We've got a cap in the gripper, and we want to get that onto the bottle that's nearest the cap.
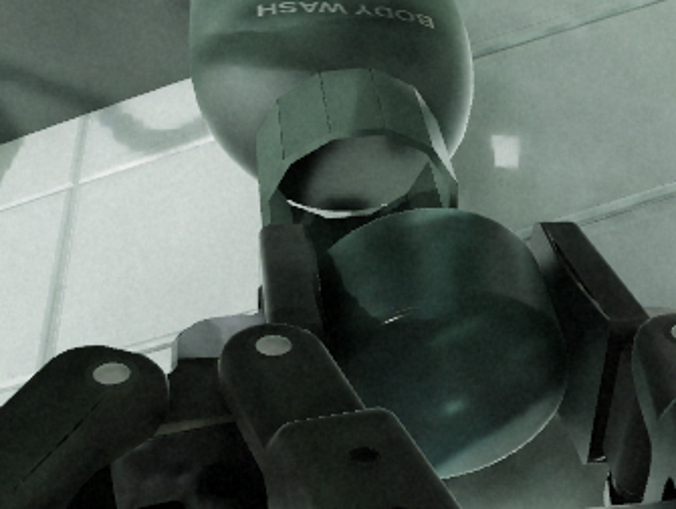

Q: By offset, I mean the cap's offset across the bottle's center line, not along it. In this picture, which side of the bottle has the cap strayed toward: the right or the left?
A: It has strayed toward the right.
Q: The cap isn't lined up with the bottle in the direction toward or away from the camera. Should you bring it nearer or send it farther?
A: Nearer
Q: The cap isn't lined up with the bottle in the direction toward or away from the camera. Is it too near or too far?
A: Too far
